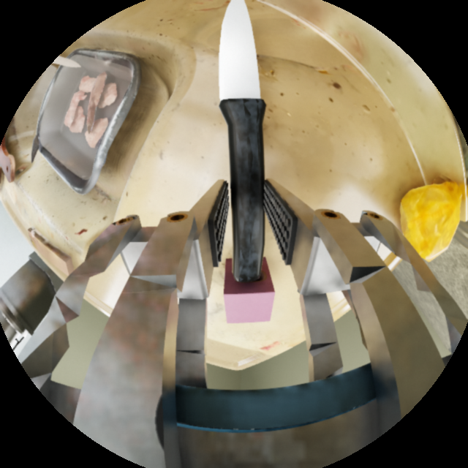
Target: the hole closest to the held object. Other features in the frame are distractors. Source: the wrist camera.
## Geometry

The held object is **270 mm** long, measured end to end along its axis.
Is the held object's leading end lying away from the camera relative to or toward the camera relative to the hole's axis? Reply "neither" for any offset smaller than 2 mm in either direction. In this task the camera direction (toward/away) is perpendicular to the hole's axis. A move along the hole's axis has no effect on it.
toward

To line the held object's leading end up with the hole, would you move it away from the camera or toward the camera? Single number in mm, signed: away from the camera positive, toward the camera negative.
8
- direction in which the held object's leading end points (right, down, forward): [0.04, 0.88, 0.47]

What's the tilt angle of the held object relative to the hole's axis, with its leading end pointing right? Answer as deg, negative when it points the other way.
0
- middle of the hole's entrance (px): [250, 276]
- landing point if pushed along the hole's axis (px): [246, 281]

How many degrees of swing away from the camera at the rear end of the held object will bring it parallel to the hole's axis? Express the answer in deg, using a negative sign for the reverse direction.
2

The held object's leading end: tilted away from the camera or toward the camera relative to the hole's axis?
away
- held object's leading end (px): [246, 279]
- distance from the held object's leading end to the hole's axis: 9 mm
